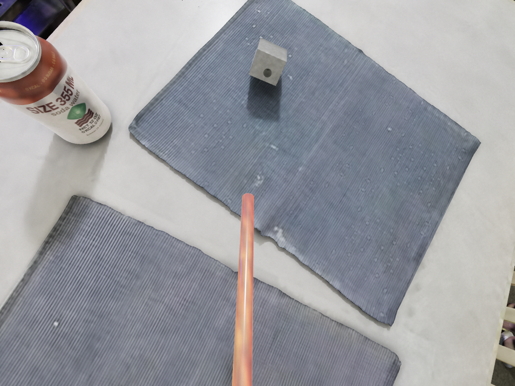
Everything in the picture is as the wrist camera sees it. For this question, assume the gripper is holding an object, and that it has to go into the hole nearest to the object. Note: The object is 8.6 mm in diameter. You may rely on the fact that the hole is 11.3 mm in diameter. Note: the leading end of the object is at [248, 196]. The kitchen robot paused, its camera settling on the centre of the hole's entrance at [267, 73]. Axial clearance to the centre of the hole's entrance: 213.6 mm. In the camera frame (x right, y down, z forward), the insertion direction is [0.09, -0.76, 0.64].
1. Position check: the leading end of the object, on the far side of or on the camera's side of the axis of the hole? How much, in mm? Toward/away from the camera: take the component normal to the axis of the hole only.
3 mm to the camera's side
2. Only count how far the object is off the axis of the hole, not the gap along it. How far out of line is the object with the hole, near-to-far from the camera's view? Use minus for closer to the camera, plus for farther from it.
-3 mm
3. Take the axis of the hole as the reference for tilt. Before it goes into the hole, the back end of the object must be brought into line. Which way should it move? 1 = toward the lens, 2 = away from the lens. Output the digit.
2
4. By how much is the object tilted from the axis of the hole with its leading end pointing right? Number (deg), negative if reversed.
-5
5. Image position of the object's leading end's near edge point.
[248, 192]
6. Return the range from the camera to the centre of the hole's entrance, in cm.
34.9 cm
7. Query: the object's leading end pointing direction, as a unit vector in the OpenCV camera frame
[0.00, -0.75, 0.67]
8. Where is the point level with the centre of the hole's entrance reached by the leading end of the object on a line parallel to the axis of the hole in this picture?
[267, 70]
